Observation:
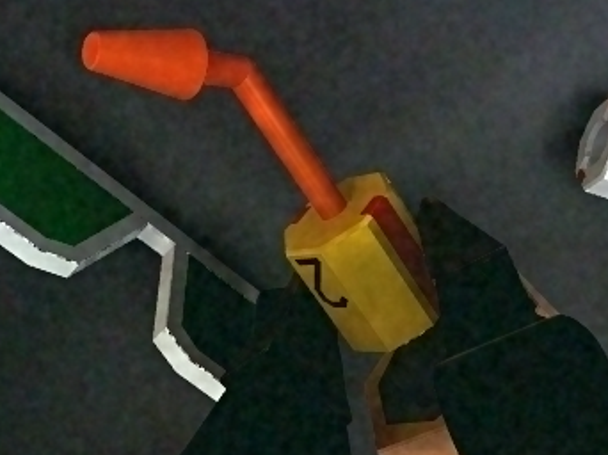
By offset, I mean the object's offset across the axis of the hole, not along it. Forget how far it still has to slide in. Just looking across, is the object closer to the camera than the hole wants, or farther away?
closer
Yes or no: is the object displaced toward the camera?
Yes
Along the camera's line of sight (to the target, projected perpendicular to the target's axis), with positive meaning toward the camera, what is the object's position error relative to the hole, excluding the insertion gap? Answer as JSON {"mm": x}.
{"mm": 2.0}
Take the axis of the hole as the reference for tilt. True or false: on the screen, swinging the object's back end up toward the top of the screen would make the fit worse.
True
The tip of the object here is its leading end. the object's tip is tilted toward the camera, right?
no
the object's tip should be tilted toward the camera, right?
yes
